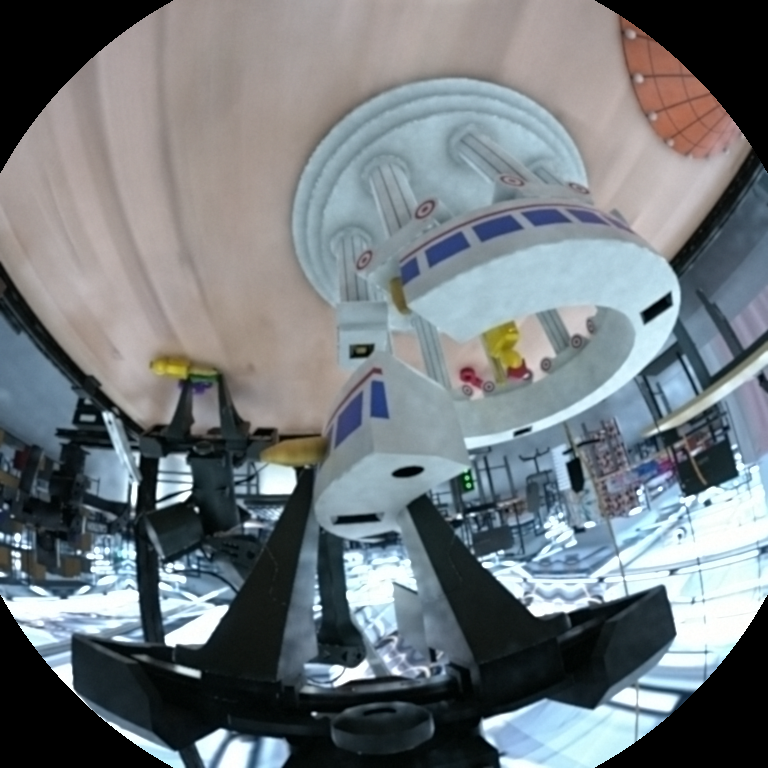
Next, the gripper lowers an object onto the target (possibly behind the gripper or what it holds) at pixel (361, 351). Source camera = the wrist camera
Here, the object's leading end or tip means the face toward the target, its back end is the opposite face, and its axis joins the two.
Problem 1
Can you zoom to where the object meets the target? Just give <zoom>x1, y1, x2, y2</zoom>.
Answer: <zoom>260, 260, 550, 550</zoom>
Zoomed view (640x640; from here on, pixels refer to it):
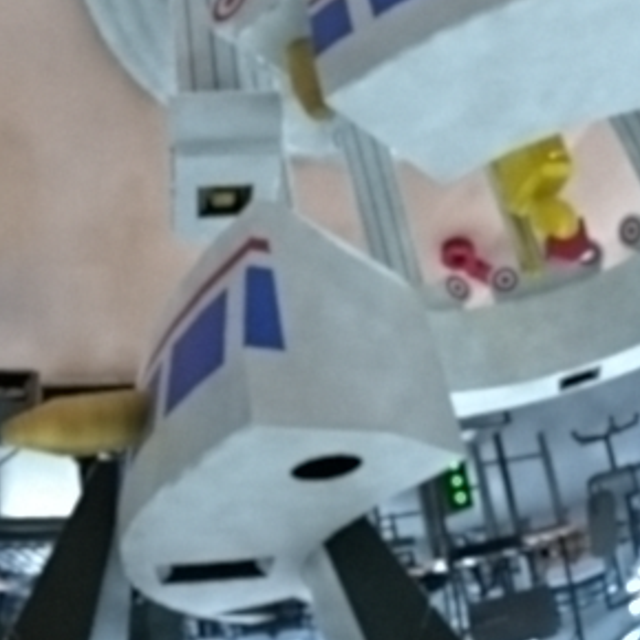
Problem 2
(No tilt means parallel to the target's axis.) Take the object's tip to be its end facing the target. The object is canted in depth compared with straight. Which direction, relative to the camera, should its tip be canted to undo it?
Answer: Toward the camera
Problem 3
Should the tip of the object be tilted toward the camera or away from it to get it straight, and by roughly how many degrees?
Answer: Toward the camera, 9°
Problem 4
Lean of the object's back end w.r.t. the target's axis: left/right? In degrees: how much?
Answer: 0°
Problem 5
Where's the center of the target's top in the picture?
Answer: [224, 202]
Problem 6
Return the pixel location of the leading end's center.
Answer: [248, 418]
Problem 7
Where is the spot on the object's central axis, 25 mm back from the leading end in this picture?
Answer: [264, 553]
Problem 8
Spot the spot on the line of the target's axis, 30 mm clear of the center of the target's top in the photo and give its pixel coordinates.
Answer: [238, 329]
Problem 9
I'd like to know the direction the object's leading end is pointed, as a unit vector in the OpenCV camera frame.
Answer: [-0.12, -0.78, 0.62]
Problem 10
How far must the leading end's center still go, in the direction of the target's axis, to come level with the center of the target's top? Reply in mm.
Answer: 49 mm
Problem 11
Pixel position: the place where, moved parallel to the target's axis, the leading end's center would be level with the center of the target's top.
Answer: [223, 197]
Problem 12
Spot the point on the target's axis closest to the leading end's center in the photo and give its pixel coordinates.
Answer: [249, 421]
